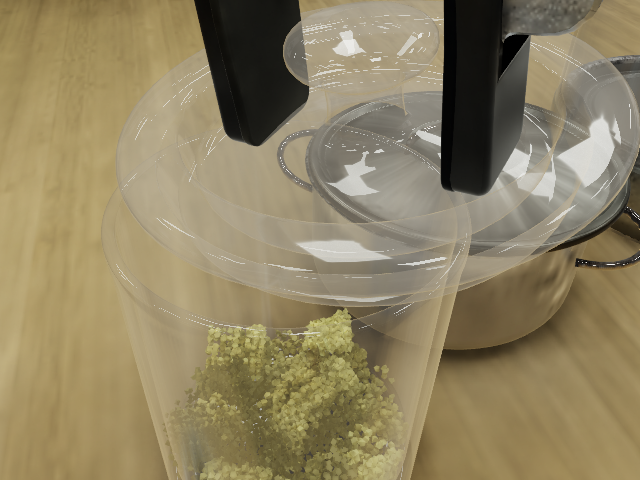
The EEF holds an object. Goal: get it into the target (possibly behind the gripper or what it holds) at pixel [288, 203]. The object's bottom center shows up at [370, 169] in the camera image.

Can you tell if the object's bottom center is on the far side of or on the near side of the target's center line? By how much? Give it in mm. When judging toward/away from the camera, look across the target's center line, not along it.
17 mm to the near side
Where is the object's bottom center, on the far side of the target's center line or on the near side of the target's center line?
Near side
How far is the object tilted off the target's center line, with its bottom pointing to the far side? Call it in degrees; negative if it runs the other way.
+3.4
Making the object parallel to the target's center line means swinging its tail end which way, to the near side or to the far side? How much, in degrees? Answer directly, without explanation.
3.4° to the far side
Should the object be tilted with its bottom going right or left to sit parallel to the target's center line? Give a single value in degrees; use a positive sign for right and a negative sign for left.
-7.8
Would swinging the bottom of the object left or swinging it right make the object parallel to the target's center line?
Left
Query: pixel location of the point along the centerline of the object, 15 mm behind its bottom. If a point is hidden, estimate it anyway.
[364, 101]
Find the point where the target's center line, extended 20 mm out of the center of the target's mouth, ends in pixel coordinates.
[287, 128]
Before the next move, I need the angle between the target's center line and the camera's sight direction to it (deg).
55.0
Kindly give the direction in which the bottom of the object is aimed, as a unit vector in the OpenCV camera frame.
[0.12, 0.74, 0.66]
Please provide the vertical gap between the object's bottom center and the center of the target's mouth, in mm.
21
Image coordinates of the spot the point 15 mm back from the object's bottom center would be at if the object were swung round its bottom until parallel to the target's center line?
[375, 98]
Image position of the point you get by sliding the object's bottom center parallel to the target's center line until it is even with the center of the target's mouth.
[363, 250]
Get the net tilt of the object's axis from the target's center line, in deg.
8.5
